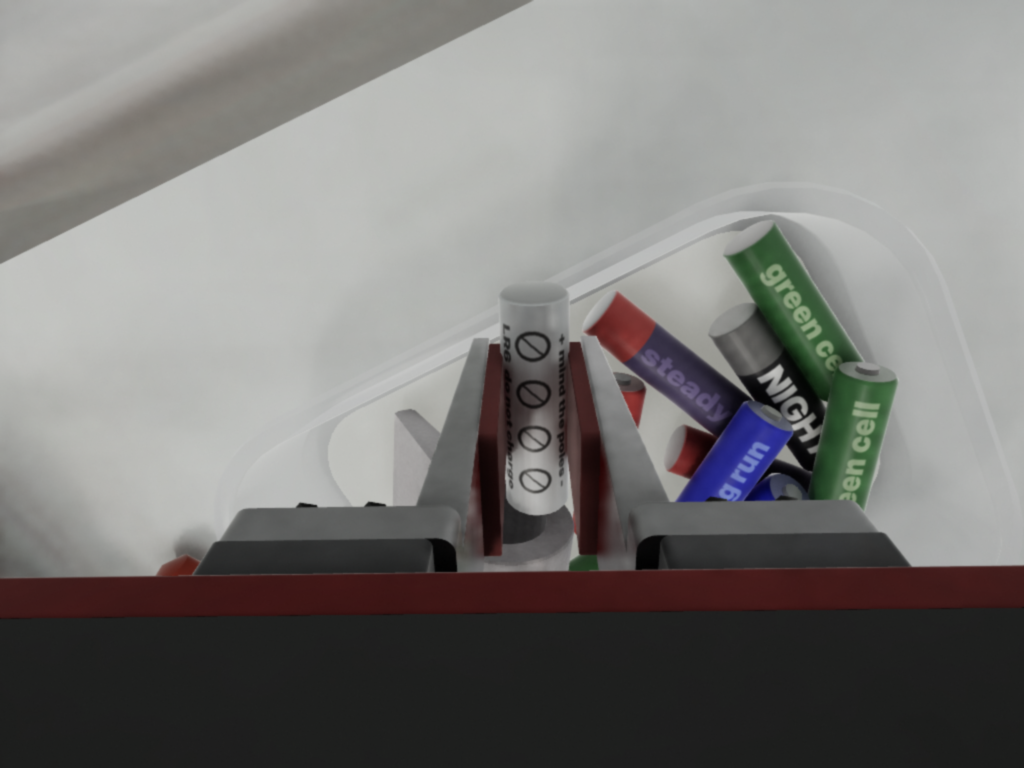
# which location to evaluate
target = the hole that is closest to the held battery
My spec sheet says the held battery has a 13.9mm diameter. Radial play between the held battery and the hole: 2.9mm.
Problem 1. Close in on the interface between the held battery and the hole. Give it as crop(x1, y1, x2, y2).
crop(350, 270, 670, 590)
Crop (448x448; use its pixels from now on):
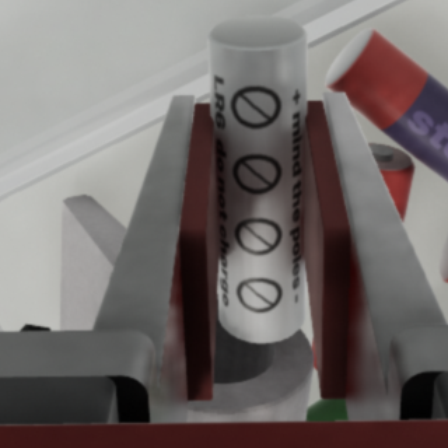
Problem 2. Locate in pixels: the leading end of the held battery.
[262, 326]
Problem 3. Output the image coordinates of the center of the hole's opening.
[215, 345]
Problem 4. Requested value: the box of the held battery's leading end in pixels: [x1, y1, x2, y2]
[223, 304, 301, 350]
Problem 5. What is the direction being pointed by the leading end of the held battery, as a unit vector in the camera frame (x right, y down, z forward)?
[0.03, 0.90, 0.44]
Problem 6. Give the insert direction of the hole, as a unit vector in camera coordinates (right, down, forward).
[-0.09, 0.91, 0.41]
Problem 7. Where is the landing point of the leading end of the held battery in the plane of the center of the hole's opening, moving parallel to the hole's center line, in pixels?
[259, 349]
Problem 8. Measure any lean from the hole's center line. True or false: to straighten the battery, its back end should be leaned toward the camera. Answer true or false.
false
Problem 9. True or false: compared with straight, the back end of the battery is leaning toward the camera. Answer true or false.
true
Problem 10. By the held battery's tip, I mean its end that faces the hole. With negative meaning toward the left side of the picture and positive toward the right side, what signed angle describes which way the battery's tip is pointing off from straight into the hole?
+7°
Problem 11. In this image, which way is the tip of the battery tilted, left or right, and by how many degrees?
Right, 7 degrees
